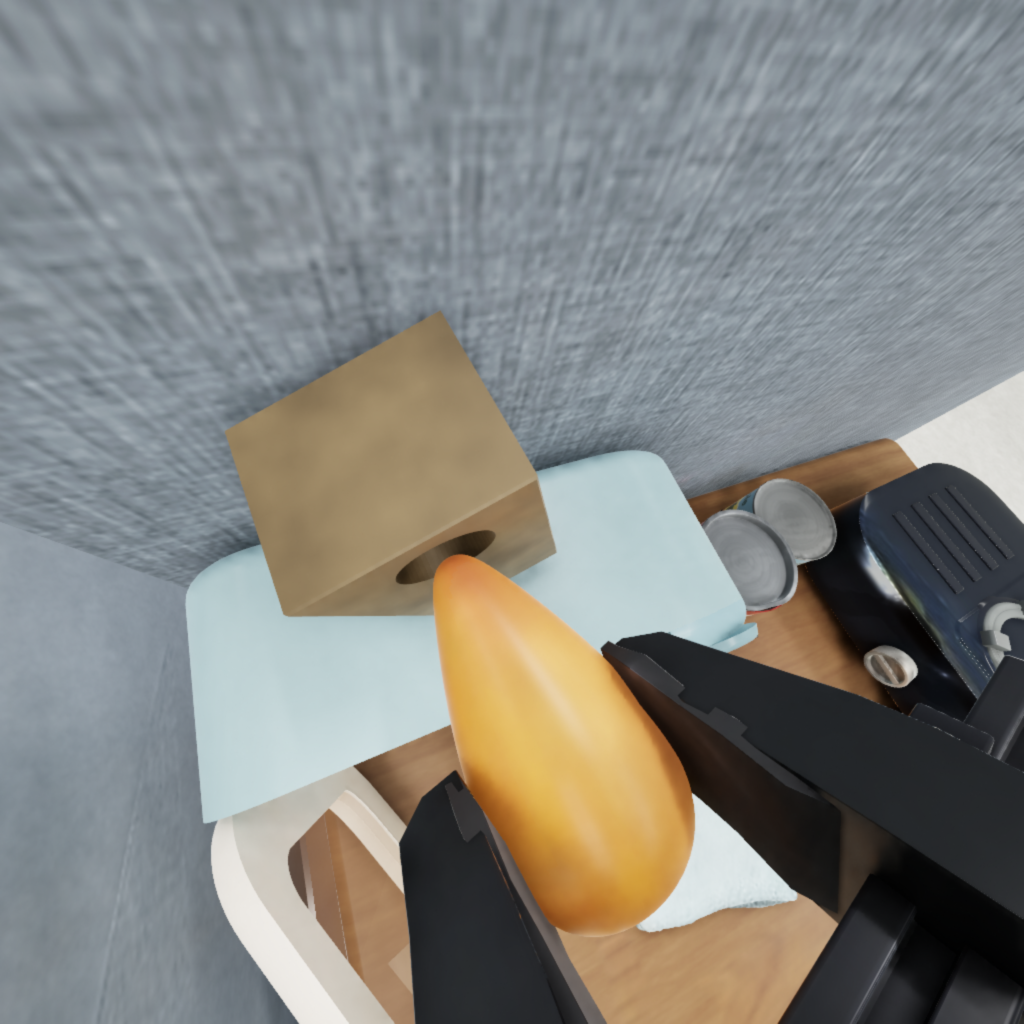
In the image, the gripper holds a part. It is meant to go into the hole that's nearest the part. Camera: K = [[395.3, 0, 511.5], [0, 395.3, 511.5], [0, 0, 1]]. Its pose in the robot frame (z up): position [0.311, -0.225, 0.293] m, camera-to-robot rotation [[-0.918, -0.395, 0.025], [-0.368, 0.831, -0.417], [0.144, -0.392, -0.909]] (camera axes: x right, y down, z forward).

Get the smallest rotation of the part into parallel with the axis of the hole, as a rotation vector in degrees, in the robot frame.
[-1, -1, -5]

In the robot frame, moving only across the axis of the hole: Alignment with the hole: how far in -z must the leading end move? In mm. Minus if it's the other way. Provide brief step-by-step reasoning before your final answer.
Move right ≈ 0.1 mm, along [-0.64, -0.76, 0.12]
Move away from the camera ≈ 4.1 mm, along [-0.08, -0.09, -0.99]
z: 0.1 × 0.12 + 4.1 × -0.99 = -4.0 mm
=> 4.0

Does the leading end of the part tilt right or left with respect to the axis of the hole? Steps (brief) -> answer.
Leading end at (447, 558)
50 mm back along its center line: (604, 825)
If it were straight, that would be at (581, 841)
The difference has a component of 28.4 px right
At about 6.62 px/mm, that's 28.4 / 6.62 = 4.3 mm
Its back end leans asin(4.3 / 50) = 5° that way, so its leading end points left
=> left

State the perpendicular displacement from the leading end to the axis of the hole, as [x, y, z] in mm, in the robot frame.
[-0.4, -0.4, -4.1]

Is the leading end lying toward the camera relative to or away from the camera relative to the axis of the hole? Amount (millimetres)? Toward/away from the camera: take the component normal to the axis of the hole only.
toward, 4.1 mm

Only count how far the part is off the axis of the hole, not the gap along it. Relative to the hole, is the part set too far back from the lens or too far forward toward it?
Too far forward toward the lens, 4.1 mm.

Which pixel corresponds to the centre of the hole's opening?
(447, 558)

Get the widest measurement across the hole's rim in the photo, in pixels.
109 px

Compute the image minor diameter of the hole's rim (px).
28 px

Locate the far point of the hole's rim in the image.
(453, 569)

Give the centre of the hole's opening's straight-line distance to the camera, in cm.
8.1 cm

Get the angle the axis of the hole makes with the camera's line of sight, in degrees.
75°

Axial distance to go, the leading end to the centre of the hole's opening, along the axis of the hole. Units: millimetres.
1.1 mm

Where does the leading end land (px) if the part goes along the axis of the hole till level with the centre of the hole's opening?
(445, 553)

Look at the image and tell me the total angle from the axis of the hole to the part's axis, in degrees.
5°
